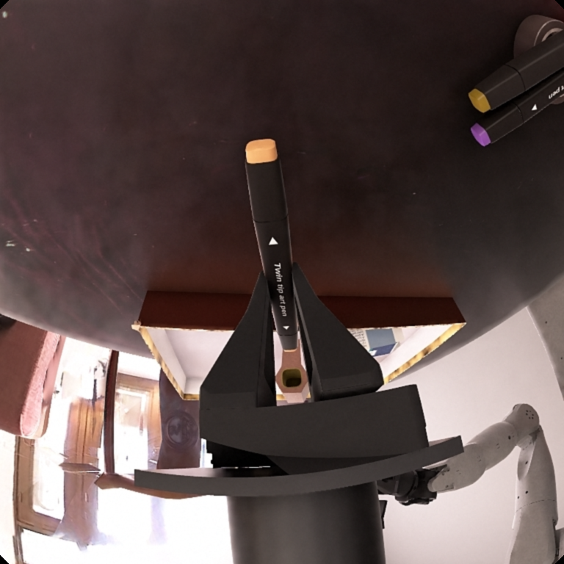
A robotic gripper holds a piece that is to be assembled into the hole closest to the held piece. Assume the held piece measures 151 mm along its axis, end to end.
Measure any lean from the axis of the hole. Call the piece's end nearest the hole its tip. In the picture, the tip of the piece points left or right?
left
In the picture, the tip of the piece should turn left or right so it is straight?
right
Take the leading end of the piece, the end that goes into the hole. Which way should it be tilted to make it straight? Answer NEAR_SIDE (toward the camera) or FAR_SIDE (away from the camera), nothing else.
FAR_SIDE
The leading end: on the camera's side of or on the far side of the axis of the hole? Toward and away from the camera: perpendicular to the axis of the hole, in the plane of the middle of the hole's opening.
camera's side
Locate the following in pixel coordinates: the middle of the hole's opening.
(291, 377)
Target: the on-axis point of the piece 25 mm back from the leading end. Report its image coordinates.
(287, 329)
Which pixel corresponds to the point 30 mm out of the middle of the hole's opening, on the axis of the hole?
(288, 369)
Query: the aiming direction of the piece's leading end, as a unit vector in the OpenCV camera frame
[0.09, 0.64, 0.76]
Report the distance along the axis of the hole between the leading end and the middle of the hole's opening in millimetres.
Hard to tell at this size: probably 77 to 107 mm. A closer look would help.
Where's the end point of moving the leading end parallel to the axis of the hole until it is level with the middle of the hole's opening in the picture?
(298, 378)
